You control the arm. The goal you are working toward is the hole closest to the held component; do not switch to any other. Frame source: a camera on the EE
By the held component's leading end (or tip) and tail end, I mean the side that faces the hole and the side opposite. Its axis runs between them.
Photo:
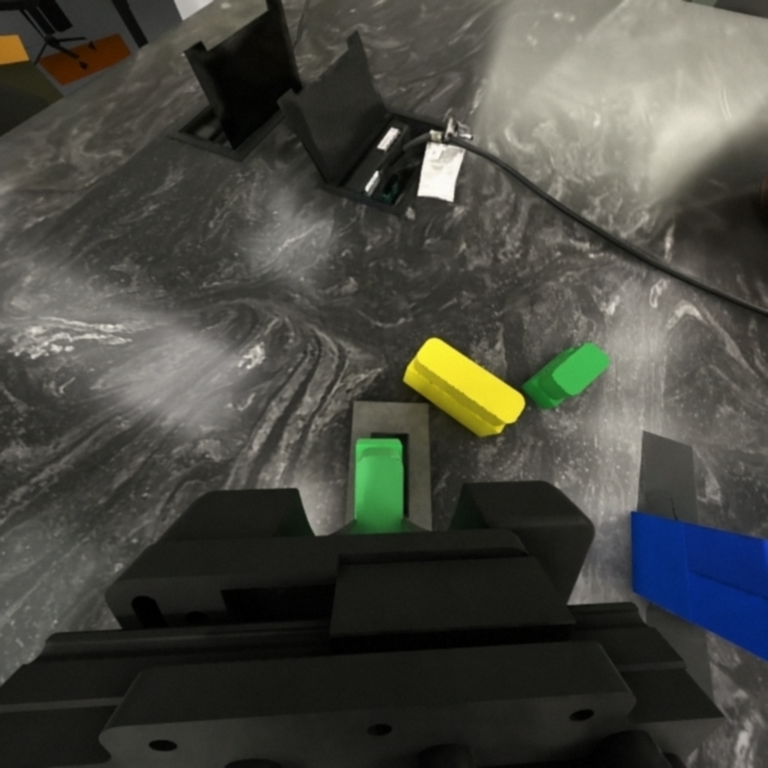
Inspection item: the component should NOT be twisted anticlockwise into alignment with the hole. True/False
True
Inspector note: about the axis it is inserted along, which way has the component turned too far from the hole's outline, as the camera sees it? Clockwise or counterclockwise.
counterclockwise
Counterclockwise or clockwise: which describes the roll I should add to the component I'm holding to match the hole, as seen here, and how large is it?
Clockwise, 2°.
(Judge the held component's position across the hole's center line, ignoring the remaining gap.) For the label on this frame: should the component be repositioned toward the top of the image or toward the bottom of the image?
Top
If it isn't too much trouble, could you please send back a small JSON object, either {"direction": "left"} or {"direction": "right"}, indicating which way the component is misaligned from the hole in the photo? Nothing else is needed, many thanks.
{"direction": "left"}
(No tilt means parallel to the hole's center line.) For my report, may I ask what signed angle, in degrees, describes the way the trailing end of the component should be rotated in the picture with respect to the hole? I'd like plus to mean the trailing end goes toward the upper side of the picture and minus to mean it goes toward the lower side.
+16°
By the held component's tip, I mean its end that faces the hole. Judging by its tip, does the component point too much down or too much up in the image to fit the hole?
up
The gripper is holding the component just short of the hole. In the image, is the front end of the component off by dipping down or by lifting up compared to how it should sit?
up
